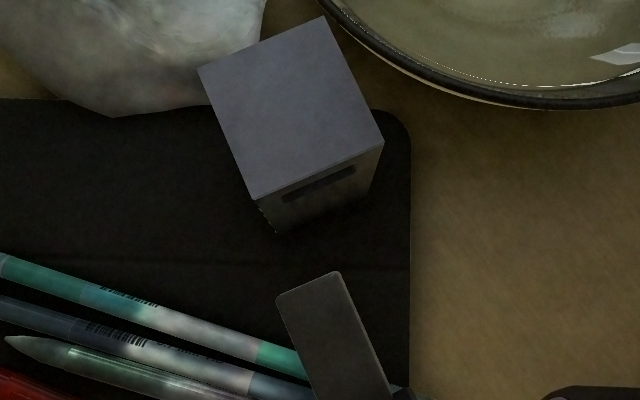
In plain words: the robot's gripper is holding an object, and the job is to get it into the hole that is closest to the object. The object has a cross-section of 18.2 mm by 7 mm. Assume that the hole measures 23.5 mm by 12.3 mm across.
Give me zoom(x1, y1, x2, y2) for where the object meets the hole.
zoom(50, 20, 430, 400)
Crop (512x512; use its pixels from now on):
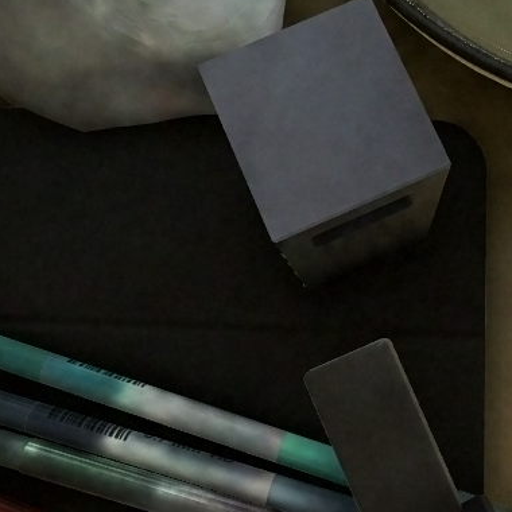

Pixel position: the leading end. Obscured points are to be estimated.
(345, 354)

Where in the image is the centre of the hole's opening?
(363, 221)

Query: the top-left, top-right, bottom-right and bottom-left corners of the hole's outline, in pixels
(309, 237), (416, 191), (413, 205), (314, 248)

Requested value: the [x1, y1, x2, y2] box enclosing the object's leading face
[299, 334, 389, 375]

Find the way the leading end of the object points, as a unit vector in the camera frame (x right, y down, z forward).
[-0.40, -0.91, 0.09]

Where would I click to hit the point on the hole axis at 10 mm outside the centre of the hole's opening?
(383, 264)

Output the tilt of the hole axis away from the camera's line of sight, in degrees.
78 deg

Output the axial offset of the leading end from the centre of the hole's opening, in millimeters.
24.2 mm

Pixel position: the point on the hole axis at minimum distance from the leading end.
(411, 326)

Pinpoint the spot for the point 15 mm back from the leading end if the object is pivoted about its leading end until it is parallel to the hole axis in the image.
(376, 427)

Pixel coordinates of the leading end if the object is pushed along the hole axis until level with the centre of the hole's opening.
(296, 243)

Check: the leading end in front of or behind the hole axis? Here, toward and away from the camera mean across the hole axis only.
in front

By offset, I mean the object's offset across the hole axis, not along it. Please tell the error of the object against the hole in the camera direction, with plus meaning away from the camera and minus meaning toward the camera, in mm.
-6.3 mm

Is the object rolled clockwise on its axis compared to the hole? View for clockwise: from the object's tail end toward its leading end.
no

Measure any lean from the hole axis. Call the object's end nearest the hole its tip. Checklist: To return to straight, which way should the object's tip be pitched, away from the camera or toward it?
The tip should be pitched 5° away from the camera.
